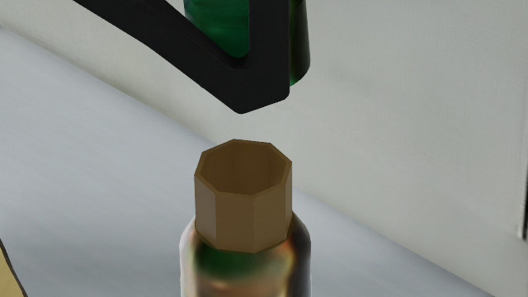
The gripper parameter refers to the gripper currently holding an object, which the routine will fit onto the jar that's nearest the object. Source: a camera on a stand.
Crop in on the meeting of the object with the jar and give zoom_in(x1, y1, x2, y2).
zoom_in(130, 0, 400, 270)
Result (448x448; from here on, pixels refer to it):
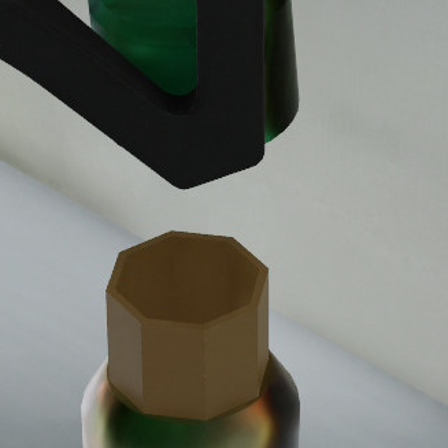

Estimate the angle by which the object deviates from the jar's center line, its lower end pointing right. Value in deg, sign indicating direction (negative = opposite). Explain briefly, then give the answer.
Lower end at [200, 108]
10 mm back along its center line: [195, 53]
If it were straight, that would be at [198, 55]
The difference has a component of 3.6 px left
At about 6.45 px/mm, that's 3.6 / 6.45 = 0.6 mm
Its back end leans asin(0.6 / 10) = 3° that way, so its lower end points right
Final answer: 3

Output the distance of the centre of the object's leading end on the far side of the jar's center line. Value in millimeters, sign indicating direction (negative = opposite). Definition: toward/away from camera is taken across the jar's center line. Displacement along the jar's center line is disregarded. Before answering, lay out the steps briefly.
Lower end at [200, 108], jar at [187, 278]
Gap along the axis ≈ 31.2 mm
Pushed straight on, it lands at [204, 265]
Its miss has a component of 12.9 px away from the camera
Scale that way ≈ 3.77 px/mm
Offset = 12.9 / 3.77 = 3.4 mm
Final answer: 3.4

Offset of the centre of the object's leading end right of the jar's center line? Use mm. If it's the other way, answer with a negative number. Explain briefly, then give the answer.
Lower end at [200, 108], jar at [187, 278]
Gap along the axis ≈ 31.2 mm
Pushed straight on, it lands at [204, 265]
Its miss has a component of 18.2 px right
Scale that way ≈ 6.16 px/mm
Offset = 18.2 / 6.16 = 3.0 mm
Final answer: 3.0

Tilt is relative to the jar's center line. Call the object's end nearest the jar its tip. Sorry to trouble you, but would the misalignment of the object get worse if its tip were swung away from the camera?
No

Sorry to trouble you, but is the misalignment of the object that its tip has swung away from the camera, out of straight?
No

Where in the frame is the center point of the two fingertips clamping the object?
[221, 117]

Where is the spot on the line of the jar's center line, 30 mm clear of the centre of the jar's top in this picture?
[182, 127]

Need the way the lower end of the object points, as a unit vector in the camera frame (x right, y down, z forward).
[0.08, 0.83, 0.55]

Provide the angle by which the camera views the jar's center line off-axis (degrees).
52 degrees

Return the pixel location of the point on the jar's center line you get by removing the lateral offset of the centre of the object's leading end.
[181, 121]
